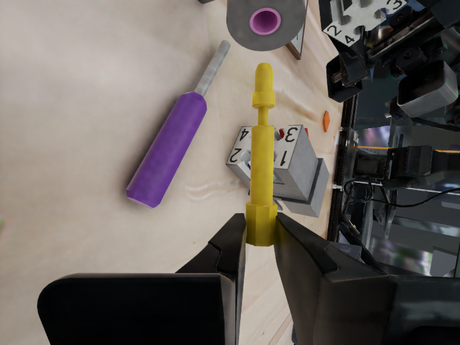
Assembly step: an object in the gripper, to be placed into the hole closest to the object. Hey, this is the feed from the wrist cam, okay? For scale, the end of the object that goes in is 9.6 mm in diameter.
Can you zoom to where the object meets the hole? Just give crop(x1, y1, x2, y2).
crop(160, 0, 370, 210)
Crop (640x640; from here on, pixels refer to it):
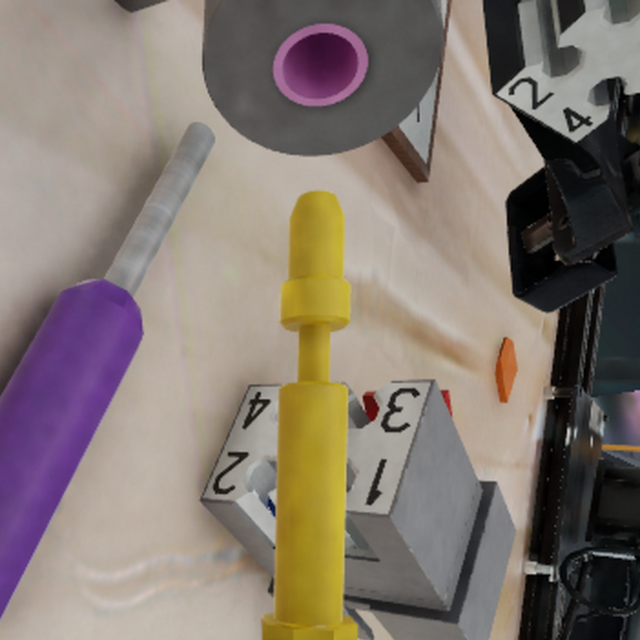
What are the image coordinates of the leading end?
[317, 196]
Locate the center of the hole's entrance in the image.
[320, 67]
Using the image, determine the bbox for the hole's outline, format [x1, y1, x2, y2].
[282, 32, 358, 99]
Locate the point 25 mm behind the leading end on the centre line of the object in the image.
[313, 382]
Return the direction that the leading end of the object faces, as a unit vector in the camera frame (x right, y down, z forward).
[0.01, -1.00, -0.05]
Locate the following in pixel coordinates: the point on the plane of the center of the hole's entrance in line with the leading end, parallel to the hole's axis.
[317, 77]
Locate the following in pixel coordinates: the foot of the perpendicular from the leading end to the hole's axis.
[320, 187]
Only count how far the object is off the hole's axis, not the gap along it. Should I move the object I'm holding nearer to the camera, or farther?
I should move it nearer.
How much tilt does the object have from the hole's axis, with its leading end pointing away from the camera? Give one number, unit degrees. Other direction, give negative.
-20
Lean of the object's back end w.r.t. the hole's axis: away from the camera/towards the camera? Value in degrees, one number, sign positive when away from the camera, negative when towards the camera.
20
